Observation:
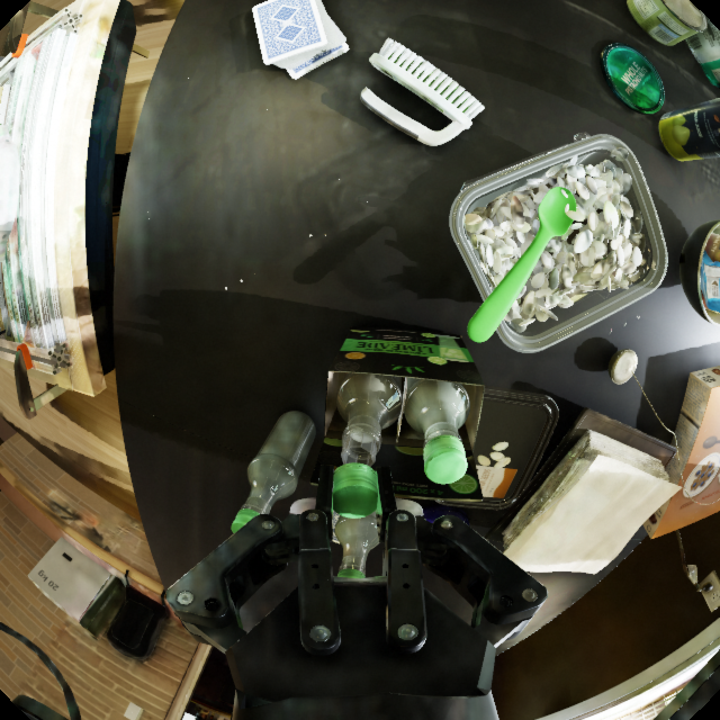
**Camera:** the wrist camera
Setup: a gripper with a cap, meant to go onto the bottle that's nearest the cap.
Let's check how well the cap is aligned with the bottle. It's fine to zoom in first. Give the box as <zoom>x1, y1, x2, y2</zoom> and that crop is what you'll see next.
<zoom>290, 400, 410, 520</zoom>
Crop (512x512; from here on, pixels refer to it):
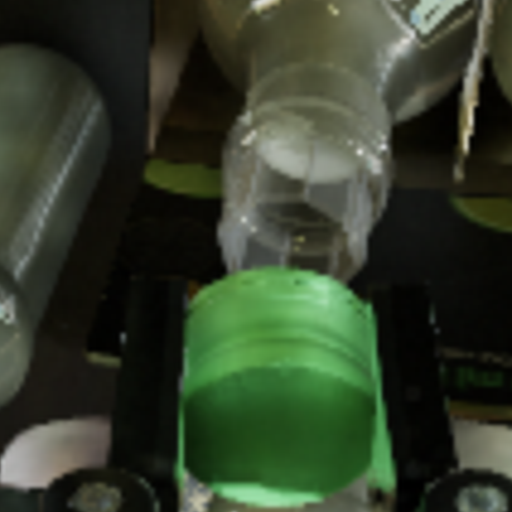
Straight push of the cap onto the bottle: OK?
No. Tilt the cap's rear end 9° left, pivoting on its leading end. Then push it straight on.
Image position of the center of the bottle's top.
(290, 249)
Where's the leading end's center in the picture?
(274, 341)
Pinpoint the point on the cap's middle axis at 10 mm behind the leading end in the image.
(276, 396)
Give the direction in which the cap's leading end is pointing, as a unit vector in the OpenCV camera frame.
[-0.04, -0.39, 0.92]
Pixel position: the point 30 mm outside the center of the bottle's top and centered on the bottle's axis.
(258, 403)
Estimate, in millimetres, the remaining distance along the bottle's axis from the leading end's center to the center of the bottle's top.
18.8 mm
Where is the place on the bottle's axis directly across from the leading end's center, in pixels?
(271, 341)
